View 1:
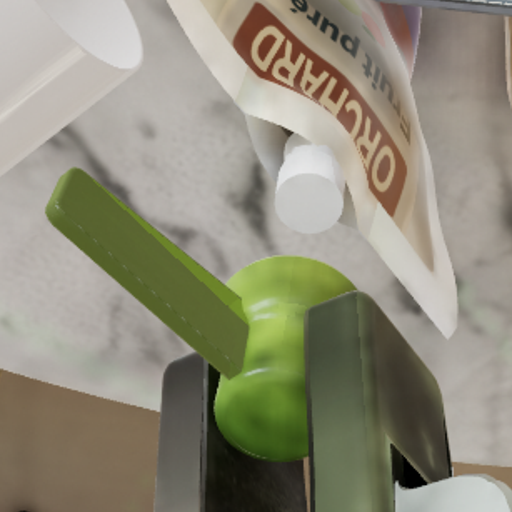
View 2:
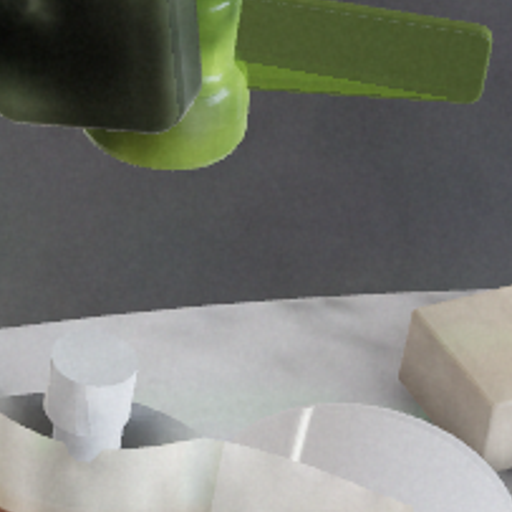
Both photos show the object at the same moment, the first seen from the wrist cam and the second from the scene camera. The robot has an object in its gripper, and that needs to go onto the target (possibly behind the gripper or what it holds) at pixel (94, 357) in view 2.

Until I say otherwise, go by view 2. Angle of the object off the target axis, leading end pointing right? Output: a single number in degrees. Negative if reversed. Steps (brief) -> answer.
Leading end at [158, 135]
10 mm back along its center line: [169, 56]
If it were straight, that would be at [170, 59]
The difference has a component of 1.5 px left
At about 9.55 px/mm, that's 1.5 / 9.55 = 0.2 mm
Its back end leans asin(0.2 / 10) = 1° that way, so its leading end points right
Final answer: +1
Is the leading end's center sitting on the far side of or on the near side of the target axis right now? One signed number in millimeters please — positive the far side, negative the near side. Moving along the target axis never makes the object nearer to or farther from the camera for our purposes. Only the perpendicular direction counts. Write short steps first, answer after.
View 2: leading end at [158, 135], target at [94, 357]
View 1: leading end at [293, 308], target at [308, 203]
Let g be the gap along the axis, d the offset away from view 2's camera, and s the offset to the right in view 2
s ≈ 2.9 mm
In view 2 it looks 24.3 mm out along the axis: 0.77 g + 0.64 d = 24.3
In view 1 it looks -0.5 mm across the axis (right is positive): -0.66 d - 0.75 s = -0.5
Solving: g = 33.7 mm, d = -2.5 mm
Final answer: -2.5
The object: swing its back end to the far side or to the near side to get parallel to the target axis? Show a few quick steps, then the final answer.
Leading end at [158, 135]
10 mm back along its center line: [169, 56]
If it were straight, that would be at [170, 59]
The difference has a component of 3.3 px to the far side
At about 5.59 px/mm, that's 3.3 / 5.59 = 0.6 mm
Its back end leans asin(0.6 / 10) = 3° that way, so its leading end points to the near side
Final answer: Near side
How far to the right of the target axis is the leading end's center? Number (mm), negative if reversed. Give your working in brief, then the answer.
Leading end at [158, 135], target at [94, 357]
Gap along the axis ≈ 33.8 mm
Pushed straight on, it lands at [118, 376]
Its miss has a component of 26.4 px right
Scale that way ≈ 8.95 px/mm
Offset = 26.4 / 8.95 = 2.9 mm
Final answer: +2.9
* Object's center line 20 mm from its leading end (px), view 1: [277, 417]
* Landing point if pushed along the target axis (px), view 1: [307, 179]
